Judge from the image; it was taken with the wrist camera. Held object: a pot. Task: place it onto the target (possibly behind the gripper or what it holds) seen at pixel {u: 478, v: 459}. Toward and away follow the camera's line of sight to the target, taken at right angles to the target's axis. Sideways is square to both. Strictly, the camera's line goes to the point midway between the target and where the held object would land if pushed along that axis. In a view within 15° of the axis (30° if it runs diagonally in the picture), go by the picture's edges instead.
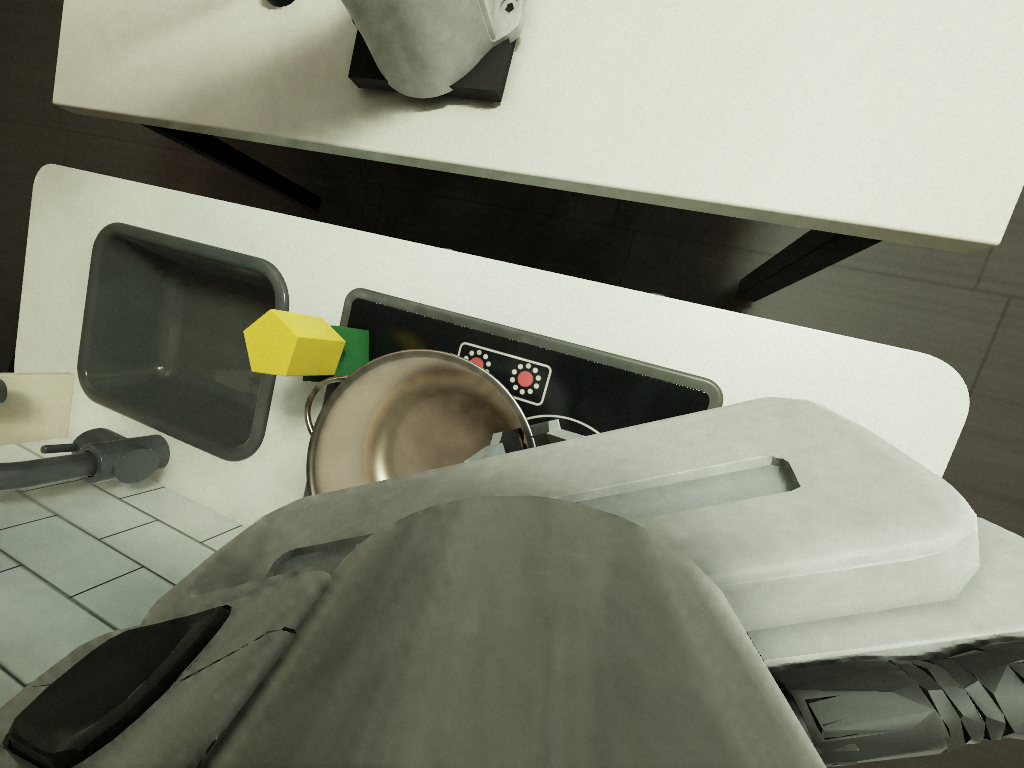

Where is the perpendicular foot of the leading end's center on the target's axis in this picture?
[458, 471]
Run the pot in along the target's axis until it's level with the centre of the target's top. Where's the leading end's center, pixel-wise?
[472, 444]
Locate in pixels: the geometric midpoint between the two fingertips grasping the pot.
[529, 438]
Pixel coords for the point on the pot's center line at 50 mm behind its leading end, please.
[418, 471]
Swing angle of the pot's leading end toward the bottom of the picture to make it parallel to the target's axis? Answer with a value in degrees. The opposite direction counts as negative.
0
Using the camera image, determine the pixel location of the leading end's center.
[451, 455]
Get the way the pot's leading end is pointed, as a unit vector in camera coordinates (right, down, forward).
[0.17, 0.03, 0.99]
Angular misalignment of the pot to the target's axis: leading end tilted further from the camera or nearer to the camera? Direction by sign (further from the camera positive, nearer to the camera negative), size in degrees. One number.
7
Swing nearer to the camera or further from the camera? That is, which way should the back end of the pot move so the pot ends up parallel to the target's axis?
further
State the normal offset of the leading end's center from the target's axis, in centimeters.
1.11 cm
